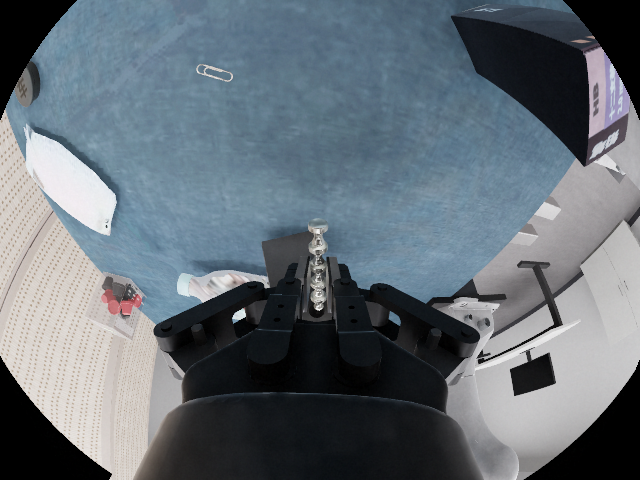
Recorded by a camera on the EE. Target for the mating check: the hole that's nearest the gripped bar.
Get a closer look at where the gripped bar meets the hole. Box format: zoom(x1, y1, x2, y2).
zoom(260, 250, 360, 350)
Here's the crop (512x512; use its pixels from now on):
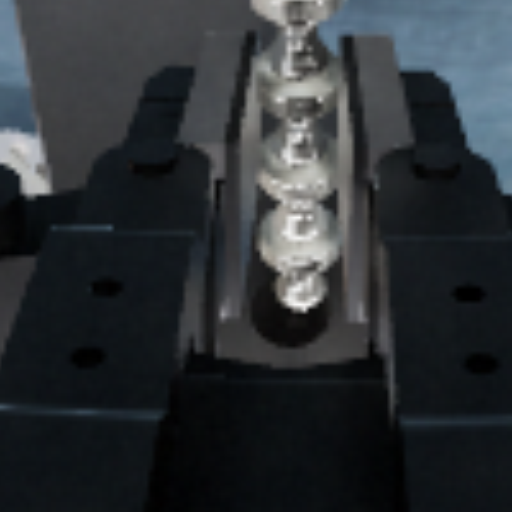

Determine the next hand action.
Tilt the gripped bar's tail end 15° towards the camera, pivoting on its leading end. Move the gripped bar 2 mm left and 2 mm towards the camera. Then guide it straight in.

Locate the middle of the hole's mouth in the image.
[290, 310]

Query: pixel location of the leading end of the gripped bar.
[300, 294]

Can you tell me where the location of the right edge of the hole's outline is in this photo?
[331, 309]

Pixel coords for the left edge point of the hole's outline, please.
[250, 311]

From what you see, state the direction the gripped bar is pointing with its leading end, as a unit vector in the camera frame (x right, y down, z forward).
[0.00, 0.82, 0.57]

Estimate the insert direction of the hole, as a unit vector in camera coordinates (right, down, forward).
[0.00, 0.64, 0.77]

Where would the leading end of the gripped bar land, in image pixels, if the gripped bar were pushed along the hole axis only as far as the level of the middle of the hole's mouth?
[300, 300]

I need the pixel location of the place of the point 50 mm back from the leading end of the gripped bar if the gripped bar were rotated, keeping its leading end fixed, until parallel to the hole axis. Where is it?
[298, 133]

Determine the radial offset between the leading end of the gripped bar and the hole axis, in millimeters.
2 mm
